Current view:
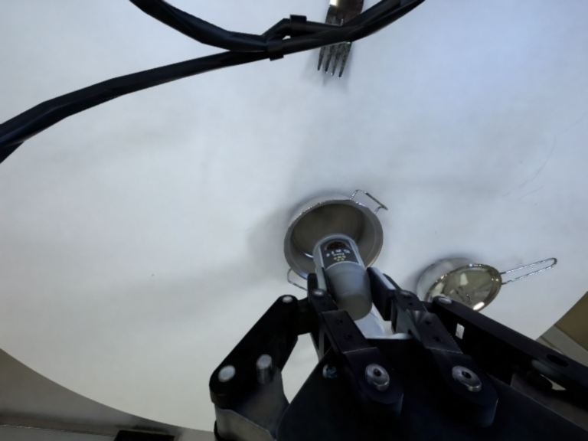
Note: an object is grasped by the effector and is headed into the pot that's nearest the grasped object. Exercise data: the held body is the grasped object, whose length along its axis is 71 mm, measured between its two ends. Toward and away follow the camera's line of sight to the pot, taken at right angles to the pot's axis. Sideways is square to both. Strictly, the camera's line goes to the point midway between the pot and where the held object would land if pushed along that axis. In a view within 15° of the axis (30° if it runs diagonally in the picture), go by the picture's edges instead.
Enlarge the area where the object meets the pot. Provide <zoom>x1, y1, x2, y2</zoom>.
<zoom>210, 160, 400, 350</zoom>
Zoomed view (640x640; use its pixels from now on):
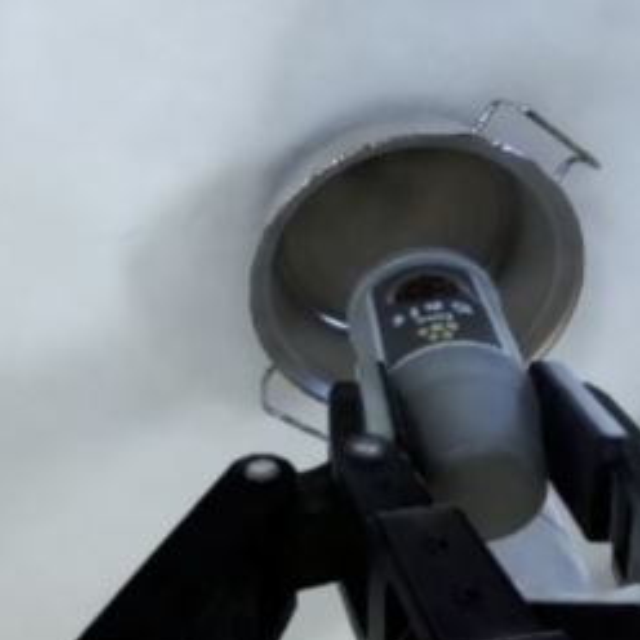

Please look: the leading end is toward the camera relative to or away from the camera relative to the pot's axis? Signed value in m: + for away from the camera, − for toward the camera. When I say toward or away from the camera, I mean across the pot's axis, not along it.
0.0049

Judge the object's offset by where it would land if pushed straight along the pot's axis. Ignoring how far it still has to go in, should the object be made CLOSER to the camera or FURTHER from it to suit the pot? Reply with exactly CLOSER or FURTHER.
CLOSER

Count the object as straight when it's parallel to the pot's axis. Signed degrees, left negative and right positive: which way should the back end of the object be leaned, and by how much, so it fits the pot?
+2°

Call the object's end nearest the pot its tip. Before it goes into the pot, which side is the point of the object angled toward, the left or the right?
It's angled toward the right.

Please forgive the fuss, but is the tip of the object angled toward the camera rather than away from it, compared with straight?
No
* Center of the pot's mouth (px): [417, 291]
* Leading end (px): [421, 312]
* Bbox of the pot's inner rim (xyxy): [254, 138, 578, 415]
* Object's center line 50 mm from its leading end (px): [458, 427]
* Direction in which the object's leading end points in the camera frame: [0.02, -0.38, 0.93]
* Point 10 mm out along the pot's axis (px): [425, 311]
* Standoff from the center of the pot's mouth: 0.0036 m
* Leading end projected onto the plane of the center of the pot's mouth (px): [418, 305]
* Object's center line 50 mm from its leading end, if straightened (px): [472, 436]
